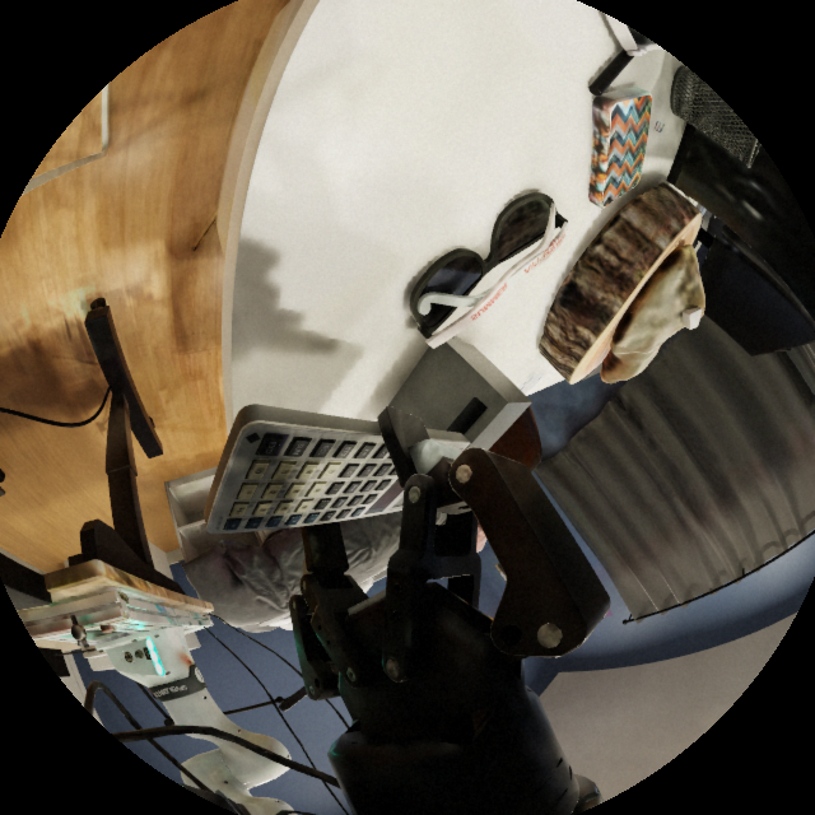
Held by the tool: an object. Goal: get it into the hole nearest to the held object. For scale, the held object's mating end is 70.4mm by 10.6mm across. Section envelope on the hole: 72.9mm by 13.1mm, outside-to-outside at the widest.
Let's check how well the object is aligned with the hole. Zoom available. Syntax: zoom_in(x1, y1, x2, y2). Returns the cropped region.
zoom_in(200, 290, 610, 700)
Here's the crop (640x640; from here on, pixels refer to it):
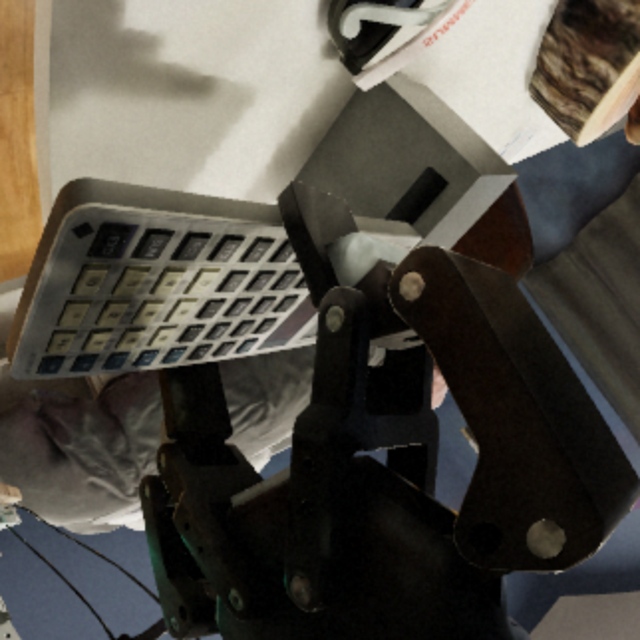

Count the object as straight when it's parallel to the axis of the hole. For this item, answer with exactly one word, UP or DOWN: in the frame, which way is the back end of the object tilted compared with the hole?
UP

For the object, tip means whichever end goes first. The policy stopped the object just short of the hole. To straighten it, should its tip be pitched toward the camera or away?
Its tip should be pitched toward the camera.

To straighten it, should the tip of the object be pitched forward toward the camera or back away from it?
The tip should be pitched forward toward the camera.

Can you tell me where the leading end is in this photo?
[359, 286]

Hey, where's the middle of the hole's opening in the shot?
[392, 228]

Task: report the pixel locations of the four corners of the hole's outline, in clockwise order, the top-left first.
[429, 163], [449, 183], [357, 285], [343, 266]

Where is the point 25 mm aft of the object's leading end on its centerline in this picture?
[322, 289]

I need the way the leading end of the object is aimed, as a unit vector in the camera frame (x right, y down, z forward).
[0.62, 0.13, 0.77]

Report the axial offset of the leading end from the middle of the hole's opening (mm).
36.2

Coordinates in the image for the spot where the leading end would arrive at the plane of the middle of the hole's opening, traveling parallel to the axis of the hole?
[402, 271]

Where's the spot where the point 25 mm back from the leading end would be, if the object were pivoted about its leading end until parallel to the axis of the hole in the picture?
[322, 299]
